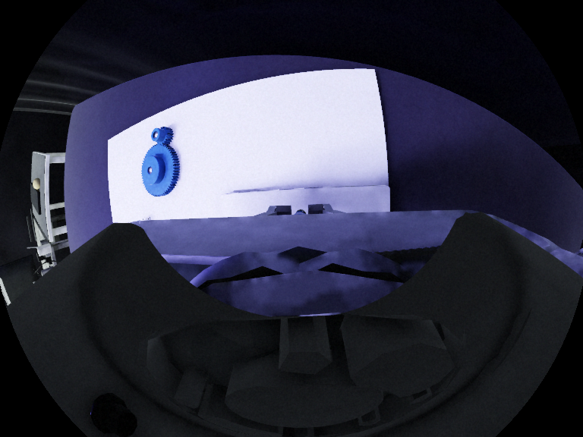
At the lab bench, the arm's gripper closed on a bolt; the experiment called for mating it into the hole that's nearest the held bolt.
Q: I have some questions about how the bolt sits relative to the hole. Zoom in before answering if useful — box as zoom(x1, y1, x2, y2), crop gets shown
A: zoom(250, 160, 350, 260)
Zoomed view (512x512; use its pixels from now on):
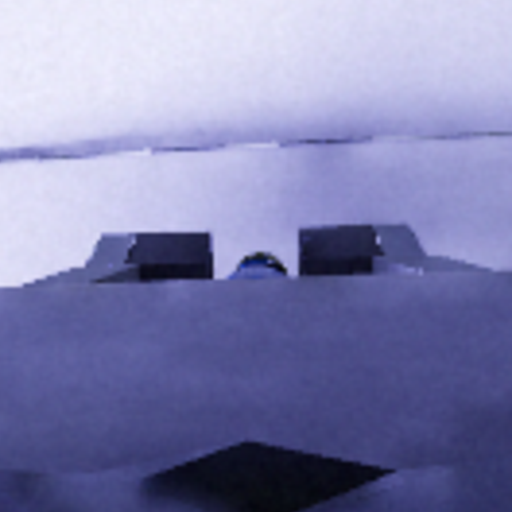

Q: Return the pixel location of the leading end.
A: (260, 282)

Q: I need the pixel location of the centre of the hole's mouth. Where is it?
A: (261, 280)

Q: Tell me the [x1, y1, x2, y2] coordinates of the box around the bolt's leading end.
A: [233, 256, 286, 308]

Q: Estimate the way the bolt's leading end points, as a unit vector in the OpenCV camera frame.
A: [0.06, -0.21, 0.98]

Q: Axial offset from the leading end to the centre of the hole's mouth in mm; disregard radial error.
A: Hard to tell when looking along the axis: about 6 to 25 mm. A side view would help.

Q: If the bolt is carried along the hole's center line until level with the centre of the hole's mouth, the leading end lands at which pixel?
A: (271, 270)

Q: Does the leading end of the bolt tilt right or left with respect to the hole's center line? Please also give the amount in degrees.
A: Unclear from this view: probably between 27 degrees left and 56 degrees right. I'd look again from closer, or from another side.

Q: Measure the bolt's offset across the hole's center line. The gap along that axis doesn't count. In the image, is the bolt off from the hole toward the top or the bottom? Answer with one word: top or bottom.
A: top

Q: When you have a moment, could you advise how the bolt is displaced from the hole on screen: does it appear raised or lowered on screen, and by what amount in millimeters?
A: Raised, 1.6 mm

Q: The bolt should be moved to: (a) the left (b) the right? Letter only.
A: a

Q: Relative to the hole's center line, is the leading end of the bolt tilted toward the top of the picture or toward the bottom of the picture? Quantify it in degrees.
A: Hard to tell from this view: probably between 27 degrees up and 56 degrees down. A closer look or another angle would help.
